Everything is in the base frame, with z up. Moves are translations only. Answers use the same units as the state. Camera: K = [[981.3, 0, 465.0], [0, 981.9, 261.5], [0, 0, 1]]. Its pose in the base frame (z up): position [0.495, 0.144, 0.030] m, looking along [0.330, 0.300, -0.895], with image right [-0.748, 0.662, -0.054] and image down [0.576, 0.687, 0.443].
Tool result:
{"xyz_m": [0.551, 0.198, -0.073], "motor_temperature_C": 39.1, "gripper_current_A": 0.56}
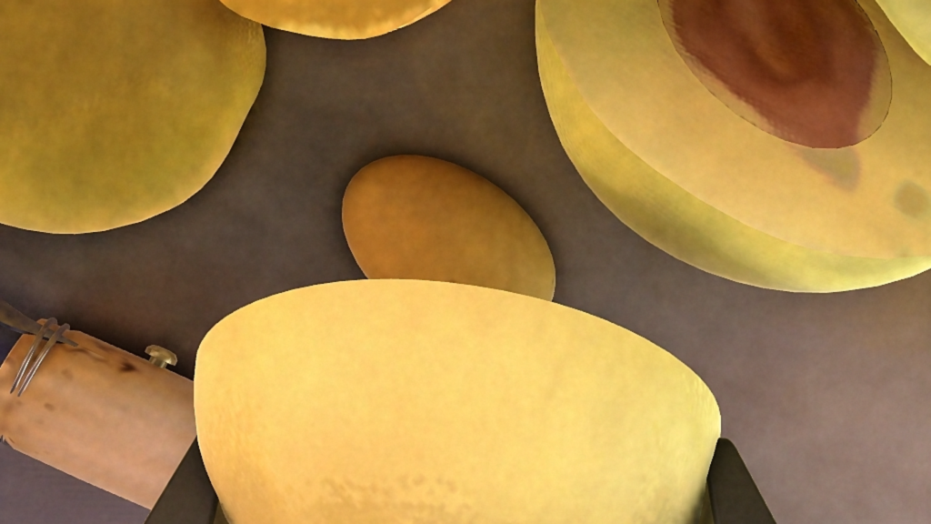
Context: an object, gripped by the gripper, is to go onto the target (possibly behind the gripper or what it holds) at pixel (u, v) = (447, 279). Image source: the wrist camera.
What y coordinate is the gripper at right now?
0.198 m
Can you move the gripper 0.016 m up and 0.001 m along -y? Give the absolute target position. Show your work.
Now at [0.551, 0.198, -0.073]
Move by [0.000, -0.001, 0.016]
x: 0.551 + 0.000 = 0.551
y: 0.198 - 0.001 = 0.197
z: -0.073 + 0.016 = -0.057
Answer: [0.551, 0.197, -0.057]
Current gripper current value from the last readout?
0.56 A
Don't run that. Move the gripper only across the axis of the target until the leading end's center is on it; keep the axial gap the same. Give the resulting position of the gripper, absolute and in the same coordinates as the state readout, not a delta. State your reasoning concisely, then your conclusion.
Now at [0.551, 0.198, -0.073]
Move by [0.003, -0.004, 0.000]
x: 0.551 + 0.003 = 0.554
y: 0.198 - 0.004 = 0.194
z: -0.073 + 0.000 = -0.073
Answer: [0.554, 0.194, -0.073]
